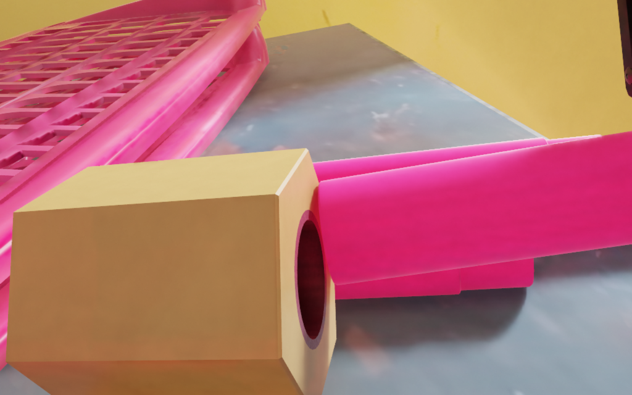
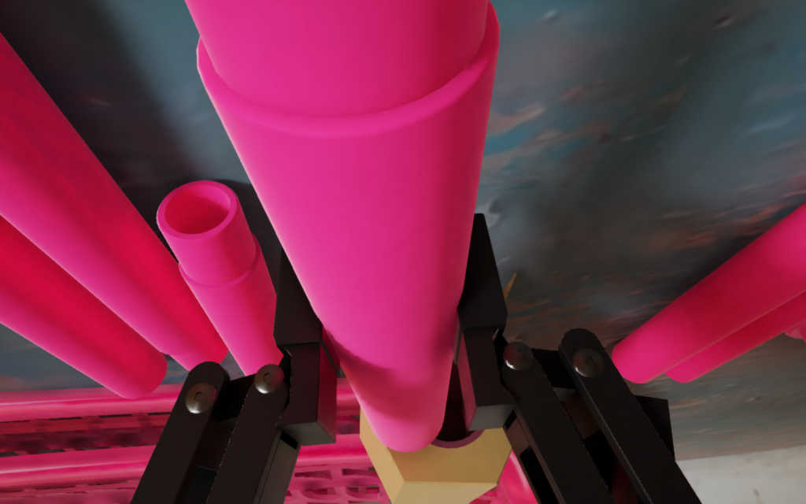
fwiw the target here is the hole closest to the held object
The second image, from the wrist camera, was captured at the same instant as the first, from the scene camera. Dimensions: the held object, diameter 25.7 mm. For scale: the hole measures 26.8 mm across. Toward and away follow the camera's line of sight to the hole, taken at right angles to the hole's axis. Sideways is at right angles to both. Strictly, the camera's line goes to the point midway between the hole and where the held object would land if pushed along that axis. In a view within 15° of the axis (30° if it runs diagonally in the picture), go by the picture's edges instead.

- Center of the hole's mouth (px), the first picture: (312, 278)
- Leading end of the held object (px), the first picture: (327, 233)
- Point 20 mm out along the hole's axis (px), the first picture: (400, 275)
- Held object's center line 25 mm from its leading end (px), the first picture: (430, 217)
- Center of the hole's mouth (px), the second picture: (447, 401)
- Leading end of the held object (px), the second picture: (406, 412)
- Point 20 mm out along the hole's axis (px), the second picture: (457, 382)
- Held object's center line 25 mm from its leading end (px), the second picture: (403, 392)
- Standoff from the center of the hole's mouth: 1.8 mm
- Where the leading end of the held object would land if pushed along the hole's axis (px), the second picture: (405, 413)
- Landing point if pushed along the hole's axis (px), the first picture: (320, 233)
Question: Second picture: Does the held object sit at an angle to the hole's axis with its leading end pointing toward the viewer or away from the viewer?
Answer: Away
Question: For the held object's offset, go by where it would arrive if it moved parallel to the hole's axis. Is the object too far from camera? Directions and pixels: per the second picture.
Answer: No
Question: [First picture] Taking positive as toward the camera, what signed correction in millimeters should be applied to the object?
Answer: +11.1 mm
